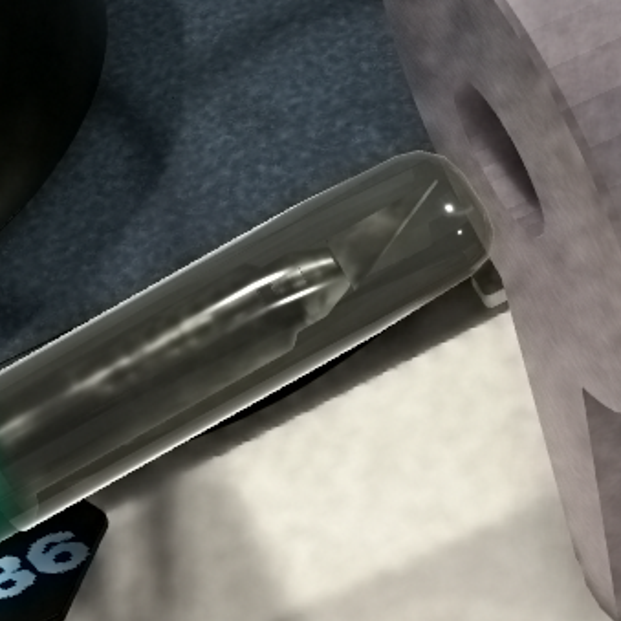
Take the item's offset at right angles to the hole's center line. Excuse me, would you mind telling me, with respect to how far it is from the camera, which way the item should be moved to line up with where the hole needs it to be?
Farther from the camera
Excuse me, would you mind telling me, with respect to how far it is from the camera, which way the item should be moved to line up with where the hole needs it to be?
Farther from the camera
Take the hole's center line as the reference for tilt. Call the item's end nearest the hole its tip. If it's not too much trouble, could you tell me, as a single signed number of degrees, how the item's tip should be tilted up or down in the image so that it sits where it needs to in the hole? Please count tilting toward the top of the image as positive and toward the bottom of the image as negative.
-5°
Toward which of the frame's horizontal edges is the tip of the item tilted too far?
Toward the top edge
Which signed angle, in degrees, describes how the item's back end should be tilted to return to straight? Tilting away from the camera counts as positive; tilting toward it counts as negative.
-6°
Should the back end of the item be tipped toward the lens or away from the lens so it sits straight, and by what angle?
Toward the lens, 6°
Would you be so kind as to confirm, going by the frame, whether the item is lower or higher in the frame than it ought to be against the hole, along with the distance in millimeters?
Lower, 1.8 mm
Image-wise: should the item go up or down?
Up
